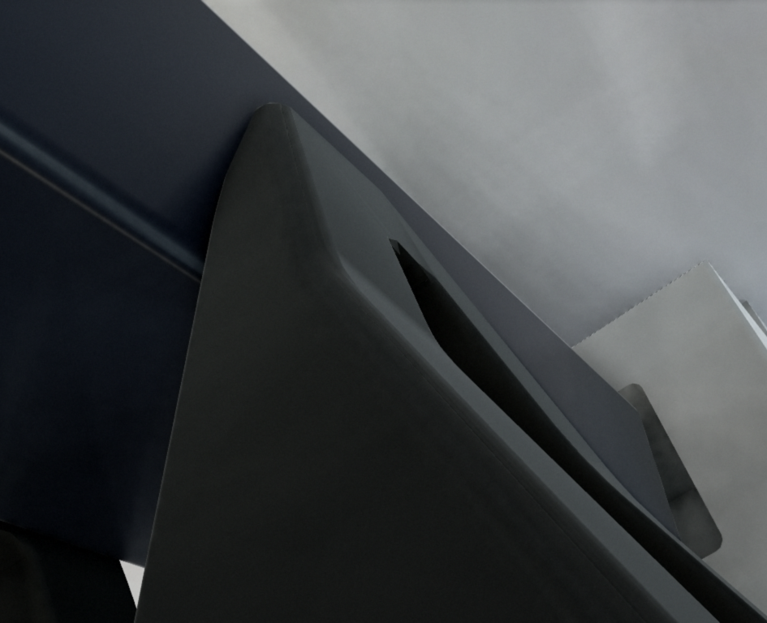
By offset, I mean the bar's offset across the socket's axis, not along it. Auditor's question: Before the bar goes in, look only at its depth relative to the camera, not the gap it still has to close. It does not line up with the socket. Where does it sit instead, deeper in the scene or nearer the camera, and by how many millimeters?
Nearer the camera, 1.8 mm
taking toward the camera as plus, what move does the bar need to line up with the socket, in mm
-1.8 mm
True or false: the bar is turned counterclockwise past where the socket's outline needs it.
False
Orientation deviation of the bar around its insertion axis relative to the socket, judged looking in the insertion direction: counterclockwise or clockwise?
clockwise
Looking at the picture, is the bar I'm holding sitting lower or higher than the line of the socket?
lower
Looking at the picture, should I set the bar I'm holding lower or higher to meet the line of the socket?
higher
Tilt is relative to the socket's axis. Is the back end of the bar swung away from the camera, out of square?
No
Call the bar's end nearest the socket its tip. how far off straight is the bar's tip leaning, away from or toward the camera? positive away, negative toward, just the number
+2°
